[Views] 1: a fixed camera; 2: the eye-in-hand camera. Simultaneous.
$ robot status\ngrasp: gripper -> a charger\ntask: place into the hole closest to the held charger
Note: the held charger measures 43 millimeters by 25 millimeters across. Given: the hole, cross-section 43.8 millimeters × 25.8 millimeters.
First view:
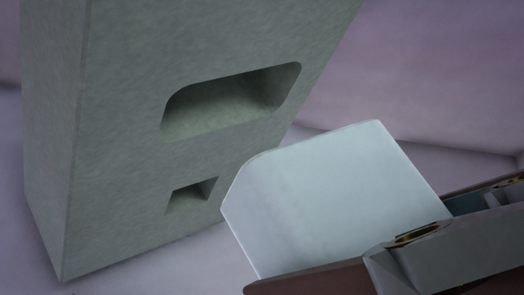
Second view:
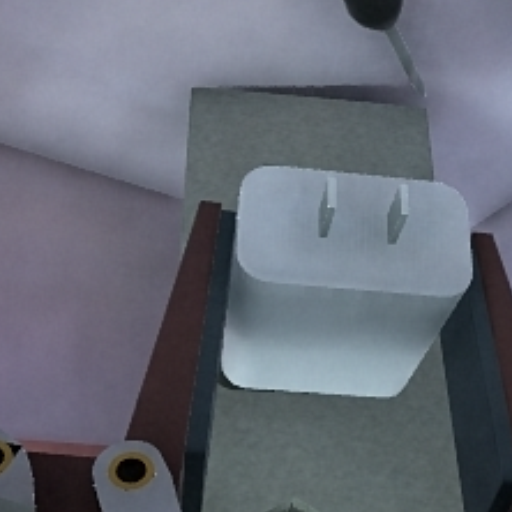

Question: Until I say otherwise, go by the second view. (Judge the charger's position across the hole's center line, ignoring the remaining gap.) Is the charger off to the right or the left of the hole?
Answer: It's off to the right.

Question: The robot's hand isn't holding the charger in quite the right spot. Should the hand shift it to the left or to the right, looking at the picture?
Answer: It should shift it to the left.

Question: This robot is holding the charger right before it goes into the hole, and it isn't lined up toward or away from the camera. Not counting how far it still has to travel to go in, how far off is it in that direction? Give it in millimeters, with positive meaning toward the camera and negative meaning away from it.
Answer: +13 mm

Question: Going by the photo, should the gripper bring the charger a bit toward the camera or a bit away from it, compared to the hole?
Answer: A bit away from the camera, 13 mm.

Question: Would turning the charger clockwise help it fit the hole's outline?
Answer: No.

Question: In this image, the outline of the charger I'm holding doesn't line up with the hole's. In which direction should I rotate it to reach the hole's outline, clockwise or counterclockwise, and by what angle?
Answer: Counterclockwise, 2°.

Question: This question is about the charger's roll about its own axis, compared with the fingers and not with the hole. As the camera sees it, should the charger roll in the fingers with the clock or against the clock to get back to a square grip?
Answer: with the clock

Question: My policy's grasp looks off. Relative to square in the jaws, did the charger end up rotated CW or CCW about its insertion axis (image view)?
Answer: CCW
